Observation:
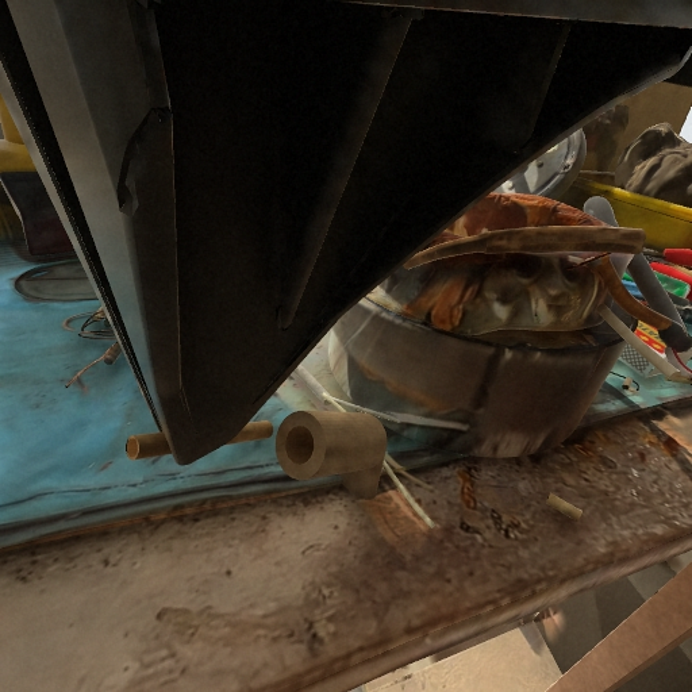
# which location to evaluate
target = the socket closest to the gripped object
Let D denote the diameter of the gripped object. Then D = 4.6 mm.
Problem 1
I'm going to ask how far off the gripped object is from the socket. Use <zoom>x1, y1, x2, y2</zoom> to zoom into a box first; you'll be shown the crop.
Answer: <zoom>220, 360, 360, 500</zoom>
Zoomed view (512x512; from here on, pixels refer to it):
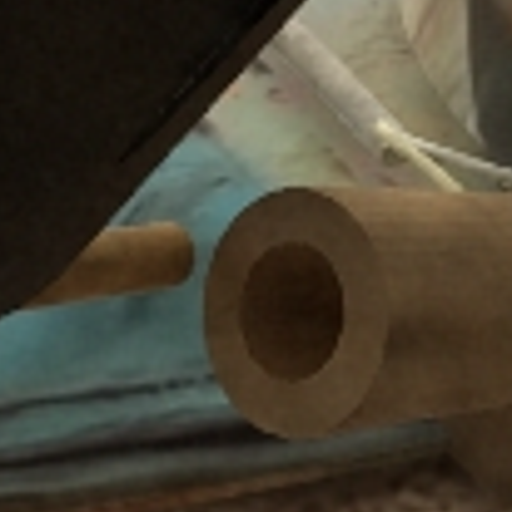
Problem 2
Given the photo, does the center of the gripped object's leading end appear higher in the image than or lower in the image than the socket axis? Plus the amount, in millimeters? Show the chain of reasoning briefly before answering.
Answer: Leading end at (171, 254), socket at (290, 310)
Gap along the axis ≈ 1.6 mm
Pushed straight in, it lands at (188, 254)
Its miss has a component of 60.1 px toward the top of the picture
Scale that way ≈ 14.35 px/mm
Offset = 60.1 / 14.35 = 4.2 mm
Answer: 4.2 mm higher
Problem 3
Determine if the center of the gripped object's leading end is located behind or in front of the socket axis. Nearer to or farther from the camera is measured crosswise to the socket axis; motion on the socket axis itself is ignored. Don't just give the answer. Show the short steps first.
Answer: Leading end at (171, 254), socket at (290, 310)
Gap along the axis ≈ 1.6 mm
Pushed straight in, it lands at (188, 254)
Its miss has a component of 102.4 px away from the viewer
Scale that way ≈ 10.4 px/mm
Offset = 102.4 / 10.4 = 9.8 mm
Answer: Behind
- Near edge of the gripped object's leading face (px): (195, 253)
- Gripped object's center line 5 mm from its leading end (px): (120, 261)
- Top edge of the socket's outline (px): (289, 239)
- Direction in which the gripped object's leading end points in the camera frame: [0.54, 0.08, 0.84]
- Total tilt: 5°
